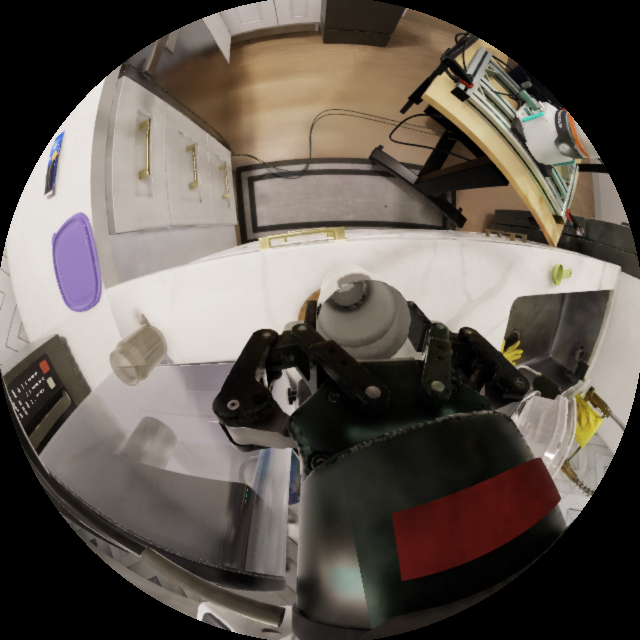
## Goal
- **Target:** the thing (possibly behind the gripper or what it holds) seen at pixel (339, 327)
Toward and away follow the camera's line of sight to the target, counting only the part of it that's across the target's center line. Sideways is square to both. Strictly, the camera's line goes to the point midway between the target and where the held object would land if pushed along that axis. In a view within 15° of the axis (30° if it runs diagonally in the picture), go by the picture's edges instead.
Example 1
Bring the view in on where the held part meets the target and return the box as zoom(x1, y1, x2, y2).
zoom(200, 110, 520, 430)
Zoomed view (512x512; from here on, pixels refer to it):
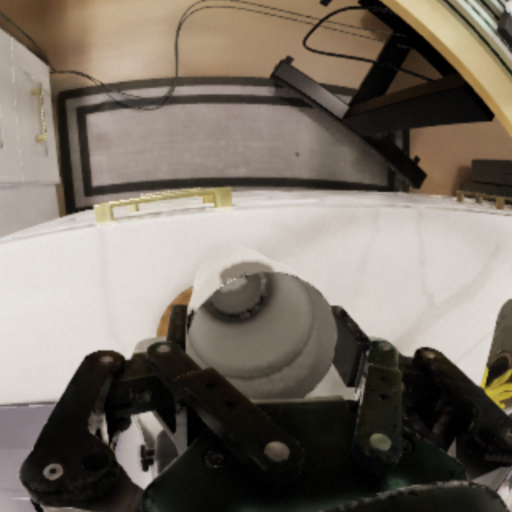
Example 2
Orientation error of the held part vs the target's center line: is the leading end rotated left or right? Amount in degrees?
right, 1°
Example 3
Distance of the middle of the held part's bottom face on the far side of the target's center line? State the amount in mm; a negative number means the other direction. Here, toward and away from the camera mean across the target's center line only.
-42.7
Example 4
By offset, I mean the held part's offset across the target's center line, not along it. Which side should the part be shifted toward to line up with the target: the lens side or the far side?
the far side
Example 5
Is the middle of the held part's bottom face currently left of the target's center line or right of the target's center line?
right
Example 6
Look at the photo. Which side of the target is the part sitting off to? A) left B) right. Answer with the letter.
B
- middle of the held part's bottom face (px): (234, 285)
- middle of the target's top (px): (223, 347)
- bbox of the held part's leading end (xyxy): [199, 251, 268, 318]
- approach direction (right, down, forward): [-0.03, -0.39, 0.92]
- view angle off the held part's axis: 18°
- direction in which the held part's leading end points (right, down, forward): [-0.02, -0.40, 0.91]
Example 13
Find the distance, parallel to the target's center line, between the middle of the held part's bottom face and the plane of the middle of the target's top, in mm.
Can't tell exactly from this far: about 0 to 19 mm. A closer look would settle it.
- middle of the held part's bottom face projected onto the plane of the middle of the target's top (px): (233, 284)
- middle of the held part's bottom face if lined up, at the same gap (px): (224, 349)
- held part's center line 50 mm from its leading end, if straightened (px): (247, 309)
